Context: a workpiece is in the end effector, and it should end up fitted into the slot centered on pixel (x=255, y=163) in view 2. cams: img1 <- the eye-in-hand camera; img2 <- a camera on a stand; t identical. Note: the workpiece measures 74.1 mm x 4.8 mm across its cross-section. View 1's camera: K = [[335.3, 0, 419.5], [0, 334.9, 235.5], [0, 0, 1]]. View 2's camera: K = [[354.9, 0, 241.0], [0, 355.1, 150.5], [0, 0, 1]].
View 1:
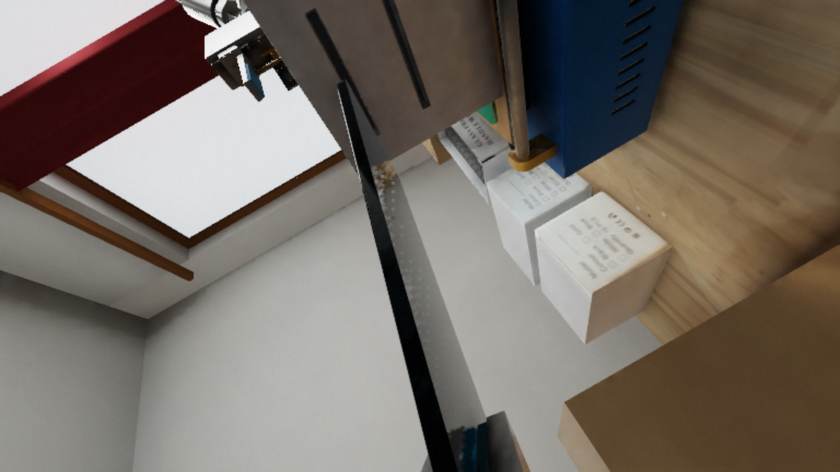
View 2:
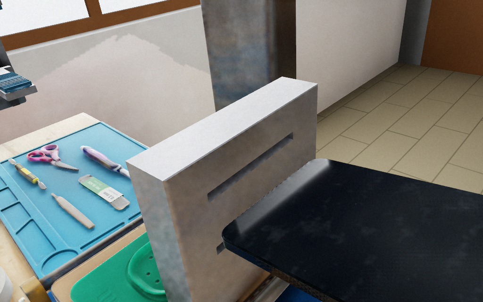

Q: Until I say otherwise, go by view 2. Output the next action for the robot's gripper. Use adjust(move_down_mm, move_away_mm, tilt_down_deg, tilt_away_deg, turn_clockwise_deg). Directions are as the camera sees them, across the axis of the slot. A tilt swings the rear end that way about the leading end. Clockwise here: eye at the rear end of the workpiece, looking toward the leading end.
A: adjust(-11.2, 17.2, 4, 7, 0)
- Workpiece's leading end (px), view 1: (372, 137)
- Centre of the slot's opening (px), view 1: (348, 83)
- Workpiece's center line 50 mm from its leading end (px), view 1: (392, 198)
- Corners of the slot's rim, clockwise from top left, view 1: (304, 14), (315, 8), (381, 134), (373, 138)
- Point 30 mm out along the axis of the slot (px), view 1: (362, 105)
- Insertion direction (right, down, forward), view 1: [-0.38, -0.66, 0.65]
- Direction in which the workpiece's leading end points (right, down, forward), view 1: [-0.27, -0.75, 0.61]
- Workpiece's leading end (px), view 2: (272, 194)
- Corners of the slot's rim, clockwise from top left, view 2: (207, 194), (292, 131), (293, 139), (208, 203)
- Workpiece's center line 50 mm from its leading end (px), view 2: (373, 229)
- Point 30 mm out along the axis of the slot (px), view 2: (301, 181)
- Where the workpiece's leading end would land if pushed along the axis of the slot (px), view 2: (230, 175)
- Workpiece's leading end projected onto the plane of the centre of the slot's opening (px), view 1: (359, 116)
